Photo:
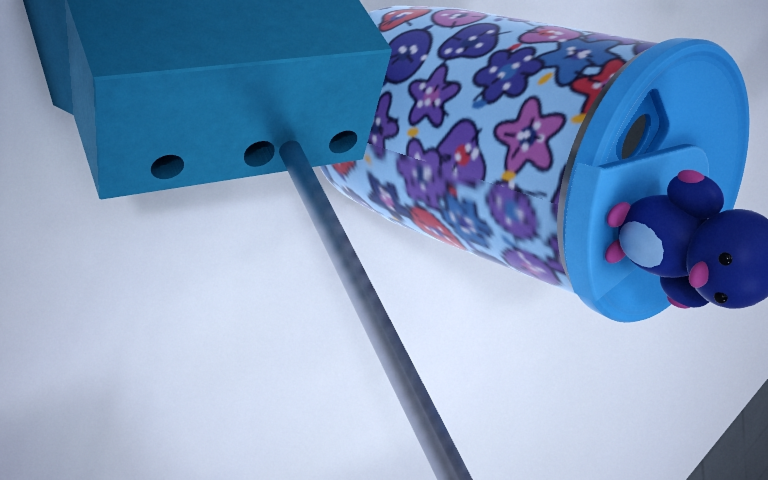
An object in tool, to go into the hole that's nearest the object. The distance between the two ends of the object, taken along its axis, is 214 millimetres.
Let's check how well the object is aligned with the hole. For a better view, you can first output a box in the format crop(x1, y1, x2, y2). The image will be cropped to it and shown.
crop(220, 70, 350, 200)
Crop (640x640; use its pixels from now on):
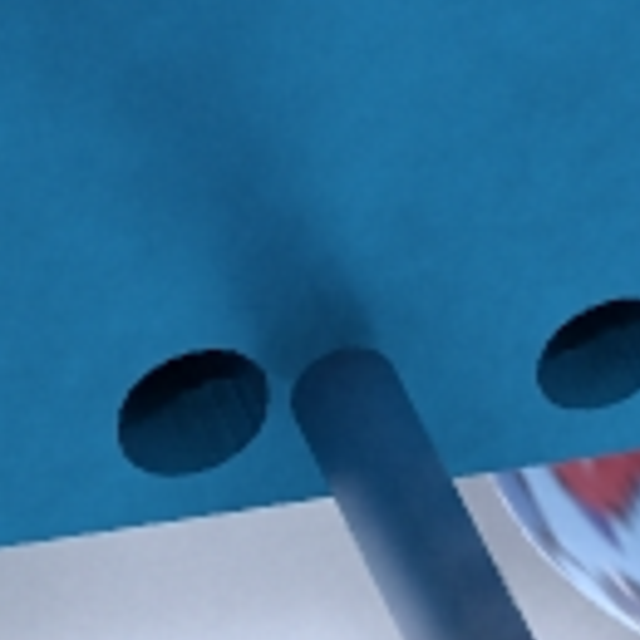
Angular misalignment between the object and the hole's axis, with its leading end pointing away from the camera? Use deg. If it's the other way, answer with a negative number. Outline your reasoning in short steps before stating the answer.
If it were straight, the object would be seen about 49° from end-on
It's seen about 40° from end-on
Its back end leans 49 - 40 = 9° towards the camera, so its leading end points away from the camera
So: 9
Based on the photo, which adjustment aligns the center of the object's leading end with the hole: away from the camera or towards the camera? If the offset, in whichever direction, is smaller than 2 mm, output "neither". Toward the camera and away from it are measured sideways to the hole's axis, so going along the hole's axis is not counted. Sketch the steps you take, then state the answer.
Leading end at [343, 390], hole at [193, 413]
Gap along the axis ≈ 3.1 mm
Pushed straight in, it lands at [323, 351]
Its miss has a component of 0.5 px towards the camera
Scale that way ≈ 12.49 px/mm
Offset = 0.5 / 12.49 = 0.0 mm
So: neither
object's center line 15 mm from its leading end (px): [431, 557]
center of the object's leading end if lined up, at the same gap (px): [212, 453]
